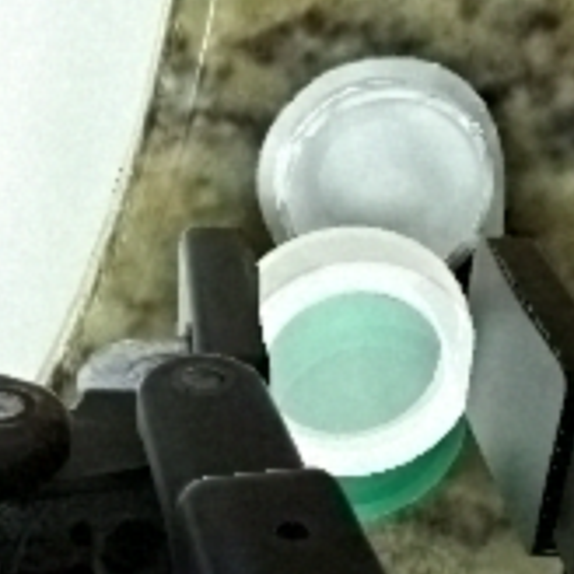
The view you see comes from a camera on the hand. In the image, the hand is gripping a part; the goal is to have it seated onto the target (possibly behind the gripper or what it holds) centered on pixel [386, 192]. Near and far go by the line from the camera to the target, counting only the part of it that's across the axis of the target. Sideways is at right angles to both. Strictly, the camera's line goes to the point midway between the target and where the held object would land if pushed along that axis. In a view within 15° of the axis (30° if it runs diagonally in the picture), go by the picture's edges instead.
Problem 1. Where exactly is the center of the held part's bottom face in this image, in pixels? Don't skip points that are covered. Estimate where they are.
(343,340)
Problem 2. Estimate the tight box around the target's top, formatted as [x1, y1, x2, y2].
[279, 89, 493, 289]
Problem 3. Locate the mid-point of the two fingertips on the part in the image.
(351,298)
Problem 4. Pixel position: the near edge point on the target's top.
(349,97)
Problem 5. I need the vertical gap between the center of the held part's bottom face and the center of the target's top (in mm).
7.5 mm
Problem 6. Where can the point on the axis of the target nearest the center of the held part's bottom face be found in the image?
(397,214)
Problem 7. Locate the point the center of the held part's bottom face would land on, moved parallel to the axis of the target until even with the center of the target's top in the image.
(334,315)
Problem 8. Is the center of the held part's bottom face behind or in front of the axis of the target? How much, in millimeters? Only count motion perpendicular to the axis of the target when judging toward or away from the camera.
Behind, 13.5 mm
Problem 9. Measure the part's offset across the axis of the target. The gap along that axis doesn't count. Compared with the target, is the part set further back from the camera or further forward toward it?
Further back
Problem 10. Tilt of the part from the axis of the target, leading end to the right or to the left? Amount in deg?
0 degrees
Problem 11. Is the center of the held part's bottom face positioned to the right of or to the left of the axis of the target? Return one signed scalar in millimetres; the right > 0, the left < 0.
-12.1
